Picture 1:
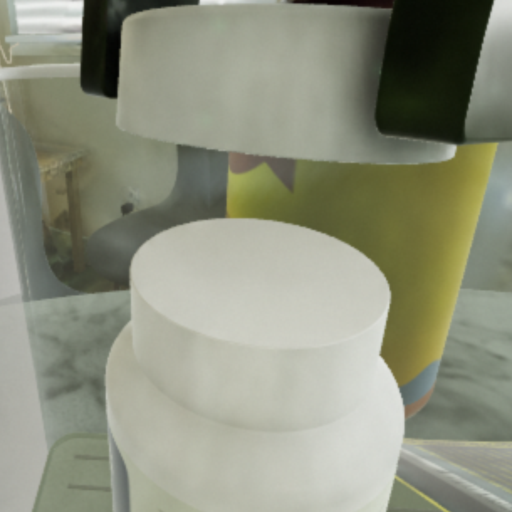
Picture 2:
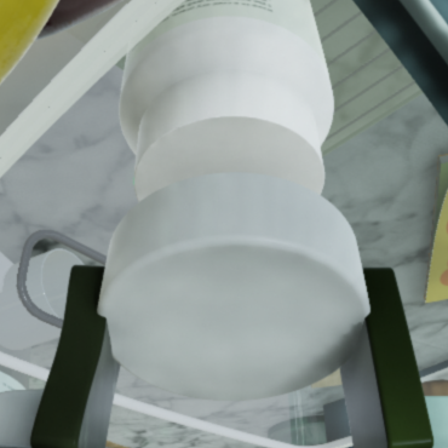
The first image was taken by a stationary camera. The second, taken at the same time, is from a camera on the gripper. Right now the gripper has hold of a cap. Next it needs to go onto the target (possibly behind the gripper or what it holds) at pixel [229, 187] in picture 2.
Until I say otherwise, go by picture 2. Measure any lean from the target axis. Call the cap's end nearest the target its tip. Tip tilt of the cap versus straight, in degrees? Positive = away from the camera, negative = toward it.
+9°

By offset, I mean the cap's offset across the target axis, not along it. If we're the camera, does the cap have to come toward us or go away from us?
away from us

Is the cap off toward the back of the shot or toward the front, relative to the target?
Toward the front
